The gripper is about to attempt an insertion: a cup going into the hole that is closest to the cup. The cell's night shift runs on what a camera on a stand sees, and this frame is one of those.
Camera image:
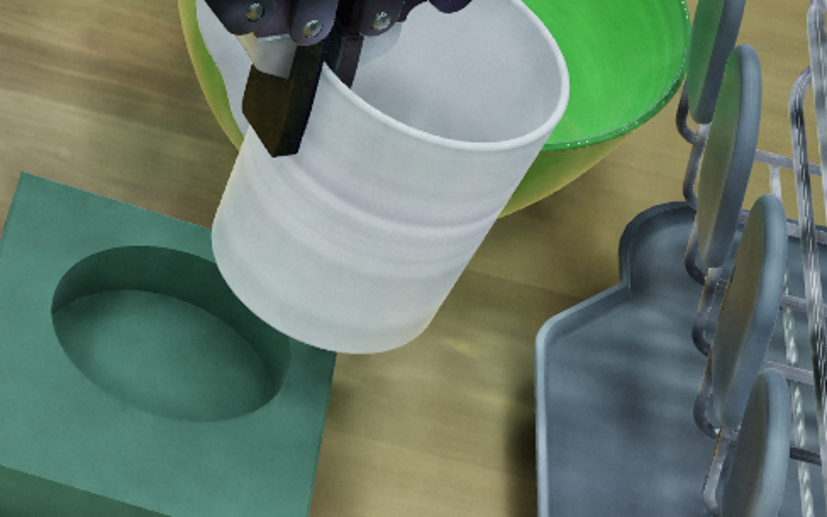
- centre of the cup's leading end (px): [323, 267]
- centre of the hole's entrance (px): [171, 331]
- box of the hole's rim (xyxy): [51, 245, 290, 421]
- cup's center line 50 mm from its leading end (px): [388, 136]
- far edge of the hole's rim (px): [202, 257]
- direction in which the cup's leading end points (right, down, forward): [-0.31, 0.65, 0.69]
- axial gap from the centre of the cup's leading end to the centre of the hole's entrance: 35.9 mm
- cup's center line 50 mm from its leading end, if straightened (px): [378, 129]
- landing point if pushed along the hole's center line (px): [286, 360]
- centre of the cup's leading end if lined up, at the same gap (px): [206, 237]

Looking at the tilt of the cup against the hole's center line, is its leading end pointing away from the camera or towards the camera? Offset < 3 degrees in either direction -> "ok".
ok

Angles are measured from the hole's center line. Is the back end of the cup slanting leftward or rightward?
It slants rightward.

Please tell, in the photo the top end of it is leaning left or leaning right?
right
